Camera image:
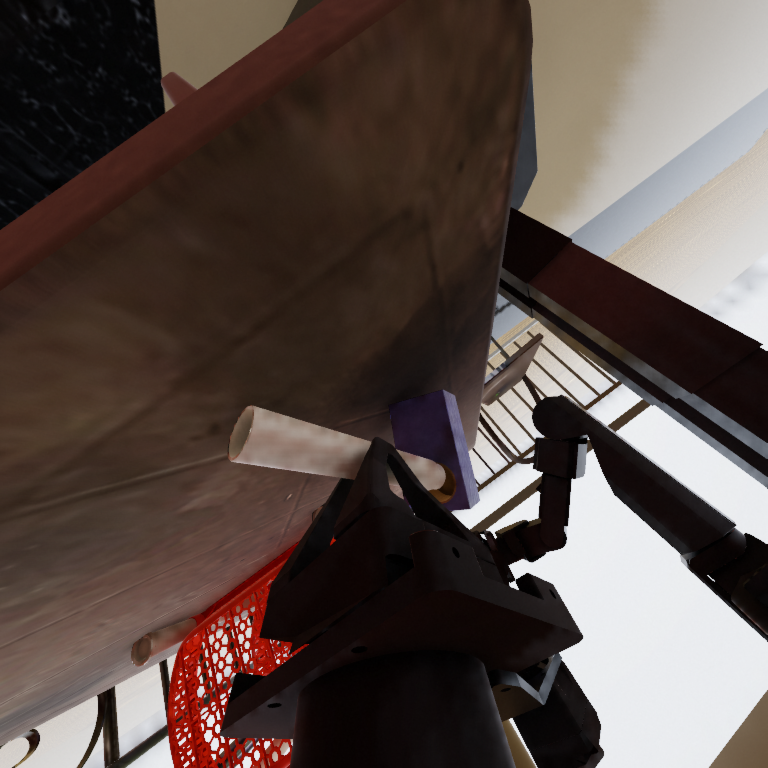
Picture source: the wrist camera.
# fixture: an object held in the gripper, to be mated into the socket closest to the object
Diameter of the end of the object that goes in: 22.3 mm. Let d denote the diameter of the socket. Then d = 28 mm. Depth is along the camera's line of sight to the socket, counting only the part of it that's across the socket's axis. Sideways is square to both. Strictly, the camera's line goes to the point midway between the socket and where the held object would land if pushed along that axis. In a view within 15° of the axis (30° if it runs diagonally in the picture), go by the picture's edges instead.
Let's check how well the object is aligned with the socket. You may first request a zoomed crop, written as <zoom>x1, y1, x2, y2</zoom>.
<zoom>370, 440, 470, 540</zoom>
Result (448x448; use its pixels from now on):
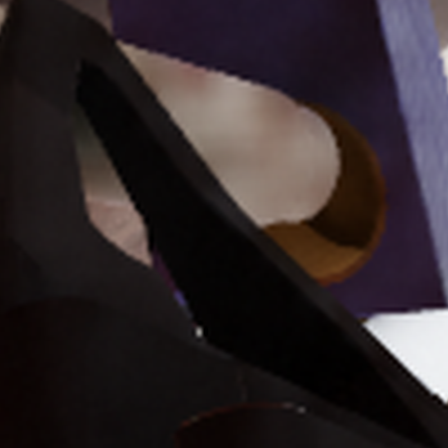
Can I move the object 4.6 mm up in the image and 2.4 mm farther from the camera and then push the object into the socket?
No. That move goes the wrong way. Swing the object's back end 16 deg down in the image and 10 deg closer to the camera, pivoting on its leading end. Move the object 4.6 mm down in the image and 2.4 mm farther from the camera. Then push it straight in.
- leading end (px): (293, 163)
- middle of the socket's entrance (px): (299, 191)
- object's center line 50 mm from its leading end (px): (100, 119)
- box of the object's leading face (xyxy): [248, 107, 341, 222]
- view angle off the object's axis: 34 deg
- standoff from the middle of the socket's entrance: 4.3 mm
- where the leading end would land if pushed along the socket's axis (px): (302, 160)
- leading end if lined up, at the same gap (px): (291, 194)
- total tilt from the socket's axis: 18 deg
